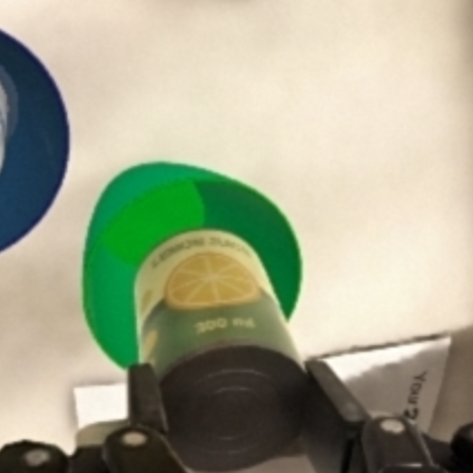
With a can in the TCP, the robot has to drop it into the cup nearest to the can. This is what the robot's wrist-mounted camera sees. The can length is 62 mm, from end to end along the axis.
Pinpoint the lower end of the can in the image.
(199, 285)
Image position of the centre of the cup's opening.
(196, 288)
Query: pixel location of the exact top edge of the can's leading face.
(203, 226)
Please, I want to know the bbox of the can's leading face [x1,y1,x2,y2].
[134, 227, 263, 337]
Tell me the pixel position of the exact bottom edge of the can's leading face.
(195, 338)
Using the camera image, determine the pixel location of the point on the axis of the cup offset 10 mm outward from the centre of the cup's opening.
(204, 301)
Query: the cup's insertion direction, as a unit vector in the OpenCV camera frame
[-0.15, -0.42, 0.89]
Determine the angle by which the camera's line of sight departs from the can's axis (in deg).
32 deg
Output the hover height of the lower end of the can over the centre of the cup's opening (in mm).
9 mm
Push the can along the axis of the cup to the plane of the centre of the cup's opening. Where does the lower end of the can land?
(192, 274)
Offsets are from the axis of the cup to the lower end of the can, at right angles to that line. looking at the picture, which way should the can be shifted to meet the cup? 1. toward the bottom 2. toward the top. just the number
1
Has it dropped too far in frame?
No
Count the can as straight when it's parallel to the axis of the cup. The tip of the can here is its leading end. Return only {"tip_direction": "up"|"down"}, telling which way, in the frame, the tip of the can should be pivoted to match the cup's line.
{"tip_direction": "down"}
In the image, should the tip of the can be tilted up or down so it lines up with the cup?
down
